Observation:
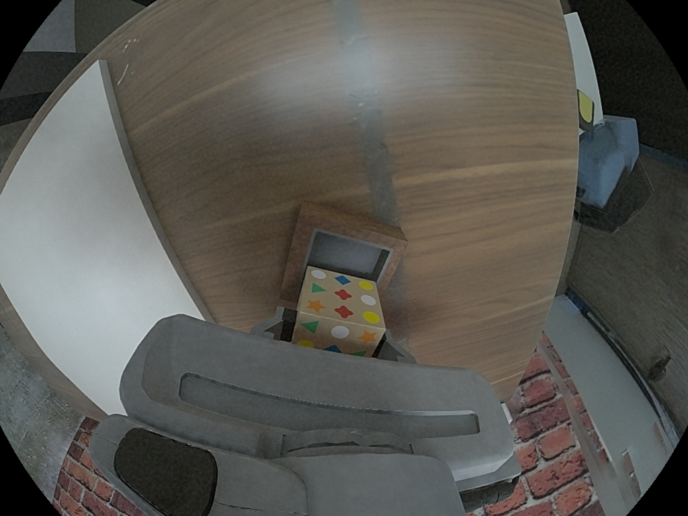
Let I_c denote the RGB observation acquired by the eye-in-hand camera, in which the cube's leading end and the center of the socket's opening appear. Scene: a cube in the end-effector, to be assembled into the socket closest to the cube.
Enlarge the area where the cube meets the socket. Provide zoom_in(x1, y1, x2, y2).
zoom_in(240, 190, 470, 420)
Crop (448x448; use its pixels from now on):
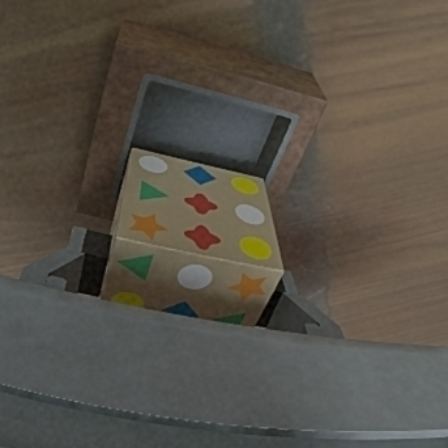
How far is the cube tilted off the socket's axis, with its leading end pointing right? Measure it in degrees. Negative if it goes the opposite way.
1
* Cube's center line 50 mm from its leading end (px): (180, 304)
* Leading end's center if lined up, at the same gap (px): (200, 164)
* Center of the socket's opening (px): (200, 161)
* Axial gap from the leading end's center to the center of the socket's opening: 1.8 mm
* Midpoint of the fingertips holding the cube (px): (179, 262)
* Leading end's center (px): (181, 215)
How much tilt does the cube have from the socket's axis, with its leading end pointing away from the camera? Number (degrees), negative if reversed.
1
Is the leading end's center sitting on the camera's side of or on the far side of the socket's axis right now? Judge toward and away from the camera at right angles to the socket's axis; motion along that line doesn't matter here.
Far side
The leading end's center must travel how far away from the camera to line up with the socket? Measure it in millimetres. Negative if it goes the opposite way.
-25.2
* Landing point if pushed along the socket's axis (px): (181, 212)
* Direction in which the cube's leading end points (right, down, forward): [-0.03, -0.47, 0.88]
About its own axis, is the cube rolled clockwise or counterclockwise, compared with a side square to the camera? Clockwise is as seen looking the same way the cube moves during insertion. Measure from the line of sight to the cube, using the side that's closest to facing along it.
Clockwise
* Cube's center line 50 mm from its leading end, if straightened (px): (181, 306)
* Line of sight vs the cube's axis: 38°
